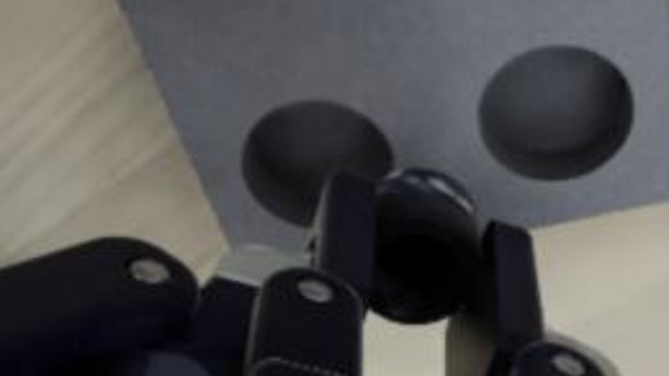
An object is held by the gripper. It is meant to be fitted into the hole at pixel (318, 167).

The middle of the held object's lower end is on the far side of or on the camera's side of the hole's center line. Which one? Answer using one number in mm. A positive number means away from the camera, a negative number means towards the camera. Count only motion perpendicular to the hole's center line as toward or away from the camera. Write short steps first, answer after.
Leading end at (416, 225), hole at (318, 167)
Gap along the axis ≈ 13.2 mm
Pushed straight in, it lands at (418, 181)
Its miss has a component of 2.3 px away from the camera
Scale that way ≈ 4.92 px/mm
Offset = 2.3 / 4.92 = 0.5 mm
Final answer: 0.5
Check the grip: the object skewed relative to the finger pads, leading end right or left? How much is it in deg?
0 deg
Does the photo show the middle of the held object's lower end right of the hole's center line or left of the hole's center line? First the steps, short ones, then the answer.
Leading end at (416, 225), hole at (318, 167)
Gap along the axis ≈ 13.2 mm
Pushed straight in, it lands at (418, 181)
Its miss has a component of 101.6 px right
Scale that way ≈ 5.86 px/mm
Offset = 101.6 / 5.86 = 17.3 mm
Final answer: right
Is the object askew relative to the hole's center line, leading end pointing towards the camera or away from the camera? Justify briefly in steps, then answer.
Leading end at (416, 225)
10 mm back along its center line: (415, 252)
If it were straight, that would be at (415, 261)
The difference has a component of 8.4 px towards the camera
At about 5.17 px/mm, that's 8.4 / 5.17 = 1.6 mm
Its rear end leans asin(1.6 / 10) = 9° that way, so its leading end points away from the camera
Final answer: away
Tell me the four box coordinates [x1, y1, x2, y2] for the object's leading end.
[354, 168, 479, 279]
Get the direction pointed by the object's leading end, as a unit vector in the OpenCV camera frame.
[-0.03, -0.45, 0.89]
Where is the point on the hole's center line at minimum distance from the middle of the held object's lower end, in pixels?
(310, 210)
